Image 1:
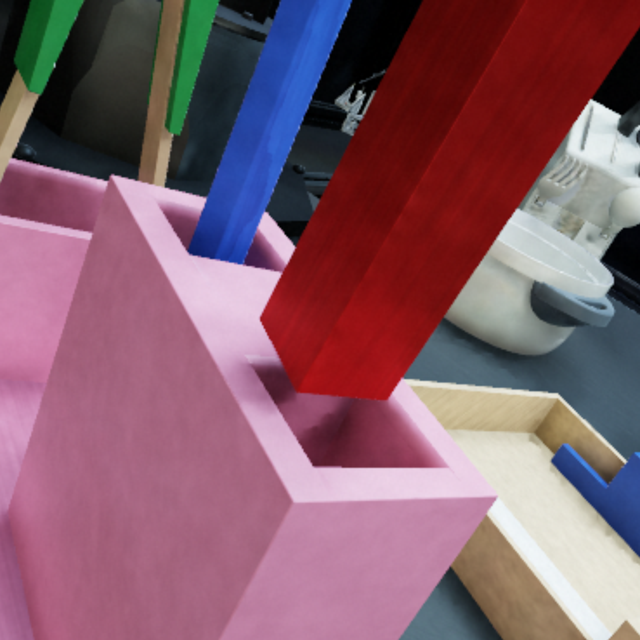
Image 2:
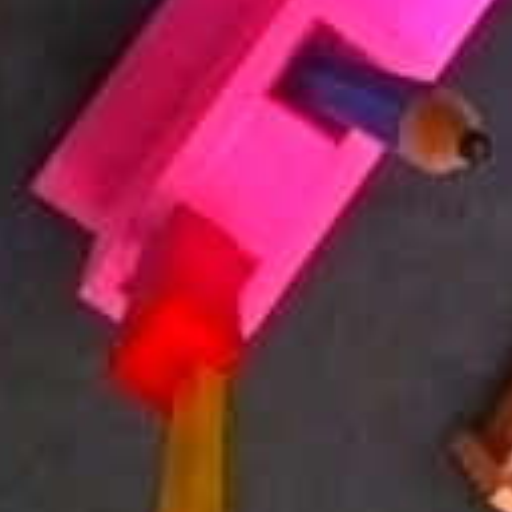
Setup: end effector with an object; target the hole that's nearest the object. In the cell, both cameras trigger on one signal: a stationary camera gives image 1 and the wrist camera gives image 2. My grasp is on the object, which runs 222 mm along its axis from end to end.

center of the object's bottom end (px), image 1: (322, 360)
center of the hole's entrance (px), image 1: (346, 410)
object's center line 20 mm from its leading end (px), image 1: (393, 239)
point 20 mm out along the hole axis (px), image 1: (413, 287)
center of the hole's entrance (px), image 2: (189, 273)
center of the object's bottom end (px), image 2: (189, 249)
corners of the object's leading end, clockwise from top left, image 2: (182, 199), (240, 241), (197, 297), (139, 256)
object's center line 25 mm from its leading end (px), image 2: (184, 288)
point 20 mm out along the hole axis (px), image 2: (191, 298)
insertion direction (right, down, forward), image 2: [-0.09, -0.07, 0.99]
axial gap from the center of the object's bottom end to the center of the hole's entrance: 4.5 mm
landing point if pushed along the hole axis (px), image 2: (189, 244)
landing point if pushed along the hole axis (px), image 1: (309, 386)
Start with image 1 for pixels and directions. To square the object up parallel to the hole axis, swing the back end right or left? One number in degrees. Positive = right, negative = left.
-4
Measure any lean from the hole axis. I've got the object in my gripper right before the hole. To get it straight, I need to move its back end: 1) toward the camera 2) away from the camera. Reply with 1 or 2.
2
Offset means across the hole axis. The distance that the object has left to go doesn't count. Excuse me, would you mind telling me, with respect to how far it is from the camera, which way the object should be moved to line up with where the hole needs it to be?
Nearer the camera
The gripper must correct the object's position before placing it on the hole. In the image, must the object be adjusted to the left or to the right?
To the right
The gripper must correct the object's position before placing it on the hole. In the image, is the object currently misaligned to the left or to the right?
To the left
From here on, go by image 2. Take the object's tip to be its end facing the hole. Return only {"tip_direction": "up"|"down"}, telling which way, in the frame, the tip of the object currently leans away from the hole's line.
{"tip_direction": "up"}
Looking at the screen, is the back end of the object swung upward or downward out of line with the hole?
downward
